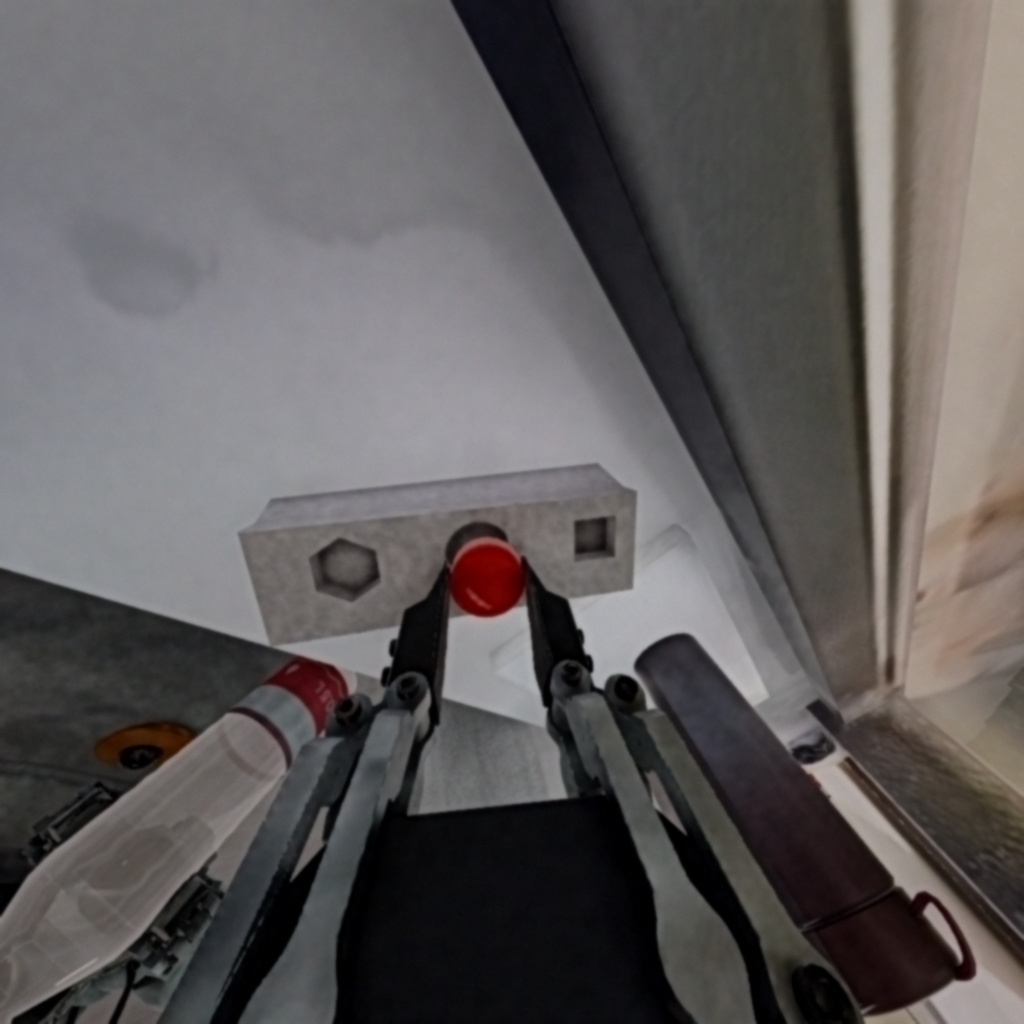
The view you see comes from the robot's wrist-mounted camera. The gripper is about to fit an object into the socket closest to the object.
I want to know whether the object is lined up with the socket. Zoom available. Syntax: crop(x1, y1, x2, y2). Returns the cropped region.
crop(400, 480, 560, 640)
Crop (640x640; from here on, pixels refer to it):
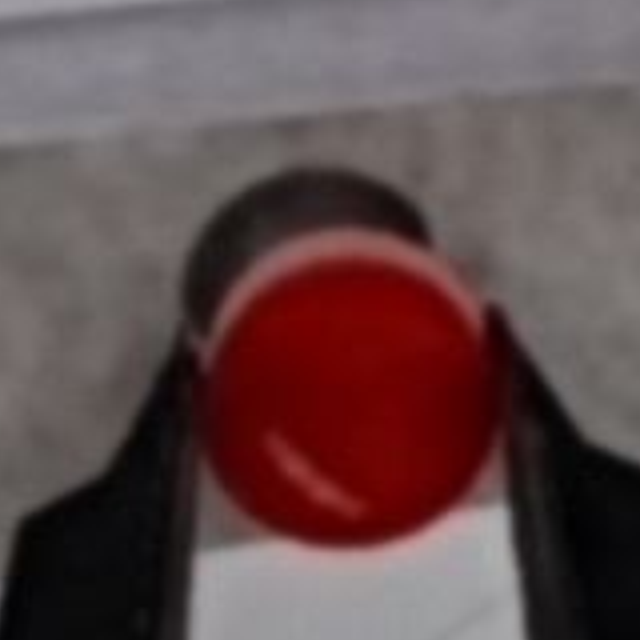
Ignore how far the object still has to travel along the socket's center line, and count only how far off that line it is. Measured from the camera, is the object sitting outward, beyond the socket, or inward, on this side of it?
Outward
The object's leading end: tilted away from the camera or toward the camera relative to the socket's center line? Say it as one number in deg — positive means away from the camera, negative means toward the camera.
+2
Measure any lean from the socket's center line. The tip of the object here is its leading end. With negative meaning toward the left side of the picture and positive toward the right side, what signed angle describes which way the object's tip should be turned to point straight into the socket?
-5°
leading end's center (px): [347, 356]
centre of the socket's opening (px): [314, 295]
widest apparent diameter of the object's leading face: 273 px
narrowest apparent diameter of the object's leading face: 249 px
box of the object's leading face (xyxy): [210, 227, 482, 478]
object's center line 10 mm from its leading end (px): [349, 394]
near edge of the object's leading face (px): [312, 231]
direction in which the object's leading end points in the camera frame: [-0.10, -0.24, 0.97]
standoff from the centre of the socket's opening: 13.4 mm
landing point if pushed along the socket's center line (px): [334, 312]
